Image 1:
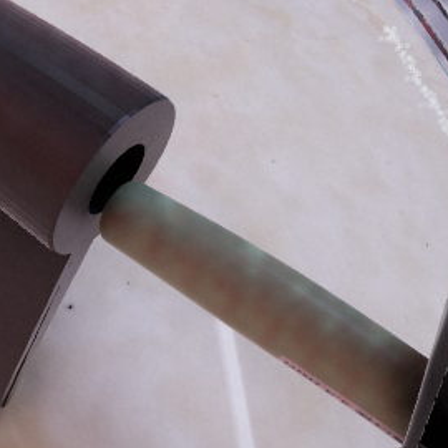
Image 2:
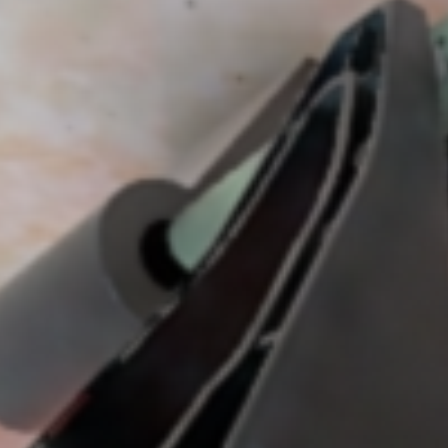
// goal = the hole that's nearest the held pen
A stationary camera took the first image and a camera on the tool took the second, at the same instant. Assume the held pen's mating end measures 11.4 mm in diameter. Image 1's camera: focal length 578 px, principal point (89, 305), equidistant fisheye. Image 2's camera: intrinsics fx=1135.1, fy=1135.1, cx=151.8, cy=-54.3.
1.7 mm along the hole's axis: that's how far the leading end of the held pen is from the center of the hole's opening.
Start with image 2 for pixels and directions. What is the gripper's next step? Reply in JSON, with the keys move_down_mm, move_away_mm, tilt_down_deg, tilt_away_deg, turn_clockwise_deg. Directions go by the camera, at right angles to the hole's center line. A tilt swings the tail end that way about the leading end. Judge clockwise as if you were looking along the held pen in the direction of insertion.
{"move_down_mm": -0.2, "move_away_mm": -3.4, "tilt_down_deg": -1, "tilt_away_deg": 7, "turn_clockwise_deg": 0}
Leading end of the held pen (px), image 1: (114, 206)
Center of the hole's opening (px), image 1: (117, 179)
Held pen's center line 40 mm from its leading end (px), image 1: (358, 363)
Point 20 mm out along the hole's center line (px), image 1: (231, 267)
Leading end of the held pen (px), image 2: (192, 243)
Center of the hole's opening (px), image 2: (172, 255)
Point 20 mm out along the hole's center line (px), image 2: (243, 206)
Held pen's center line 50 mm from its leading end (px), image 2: (374, 124)
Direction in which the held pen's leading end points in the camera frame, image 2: [-0.44, 0.50, 0.74]
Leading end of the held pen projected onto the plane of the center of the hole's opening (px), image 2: (186, 247)
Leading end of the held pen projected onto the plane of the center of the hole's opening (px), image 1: (105, 199)
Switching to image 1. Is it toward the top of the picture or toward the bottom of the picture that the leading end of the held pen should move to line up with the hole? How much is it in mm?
Up, 3.3 mm
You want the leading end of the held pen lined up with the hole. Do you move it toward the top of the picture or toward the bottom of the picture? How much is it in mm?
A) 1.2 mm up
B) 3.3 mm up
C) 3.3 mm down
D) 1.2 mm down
B
